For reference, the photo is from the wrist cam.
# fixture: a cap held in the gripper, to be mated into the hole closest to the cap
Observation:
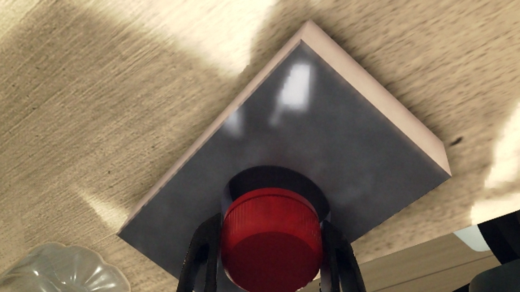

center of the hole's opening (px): [274, 211]
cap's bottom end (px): [271, 225]
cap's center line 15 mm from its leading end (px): [271, 260]
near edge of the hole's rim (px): [287, 168]
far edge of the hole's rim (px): [263, 250]
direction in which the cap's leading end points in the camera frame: [0.01, -0.52, 0.85]
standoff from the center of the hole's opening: 5.0 mm
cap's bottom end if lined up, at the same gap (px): [271, 221]
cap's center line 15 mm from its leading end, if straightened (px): [261, 259]
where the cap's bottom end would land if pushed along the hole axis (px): [273, 216]
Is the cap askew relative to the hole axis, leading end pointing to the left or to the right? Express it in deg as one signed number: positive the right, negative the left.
-11
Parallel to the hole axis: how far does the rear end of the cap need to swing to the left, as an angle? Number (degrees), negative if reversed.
11
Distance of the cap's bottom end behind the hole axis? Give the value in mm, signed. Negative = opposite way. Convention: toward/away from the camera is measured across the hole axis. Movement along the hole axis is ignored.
1.8
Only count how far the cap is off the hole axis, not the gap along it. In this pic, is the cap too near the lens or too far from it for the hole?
Too far
